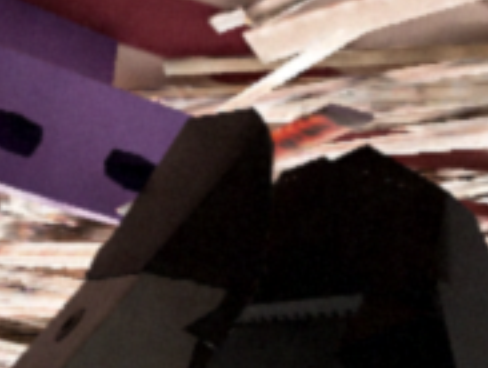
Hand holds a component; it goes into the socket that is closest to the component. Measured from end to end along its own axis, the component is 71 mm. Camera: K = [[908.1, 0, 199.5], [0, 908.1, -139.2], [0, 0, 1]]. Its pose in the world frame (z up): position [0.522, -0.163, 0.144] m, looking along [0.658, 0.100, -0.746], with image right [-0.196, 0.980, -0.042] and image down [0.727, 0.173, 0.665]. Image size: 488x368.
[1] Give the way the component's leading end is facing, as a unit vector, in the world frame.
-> [0.94, -0.25, -0.24]
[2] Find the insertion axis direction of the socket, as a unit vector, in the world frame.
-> [0.82, -0.35, -0.45]
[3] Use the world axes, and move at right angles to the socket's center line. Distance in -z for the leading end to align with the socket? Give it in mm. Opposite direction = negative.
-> 6.2
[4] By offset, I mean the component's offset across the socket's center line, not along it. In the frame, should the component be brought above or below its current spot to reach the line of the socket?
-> Above
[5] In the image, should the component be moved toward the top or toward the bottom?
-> Top
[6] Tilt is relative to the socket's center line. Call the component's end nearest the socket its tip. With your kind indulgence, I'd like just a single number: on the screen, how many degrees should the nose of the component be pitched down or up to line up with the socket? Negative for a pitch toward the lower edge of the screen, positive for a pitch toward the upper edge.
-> +13°
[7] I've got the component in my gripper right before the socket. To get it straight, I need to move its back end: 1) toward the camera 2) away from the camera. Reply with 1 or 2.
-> 2
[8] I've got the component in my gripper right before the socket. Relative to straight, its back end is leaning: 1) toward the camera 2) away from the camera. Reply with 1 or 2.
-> 1
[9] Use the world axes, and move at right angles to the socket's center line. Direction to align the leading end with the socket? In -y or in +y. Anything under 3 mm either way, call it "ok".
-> ok
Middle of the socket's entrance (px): [131, 171]
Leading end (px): [133, 215]
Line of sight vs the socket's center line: 25°
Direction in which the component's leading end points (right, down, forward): [-0.42, 0.48, 0.77]
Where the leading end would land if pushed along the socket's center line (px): [131, 214]
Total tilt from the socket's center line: 15°
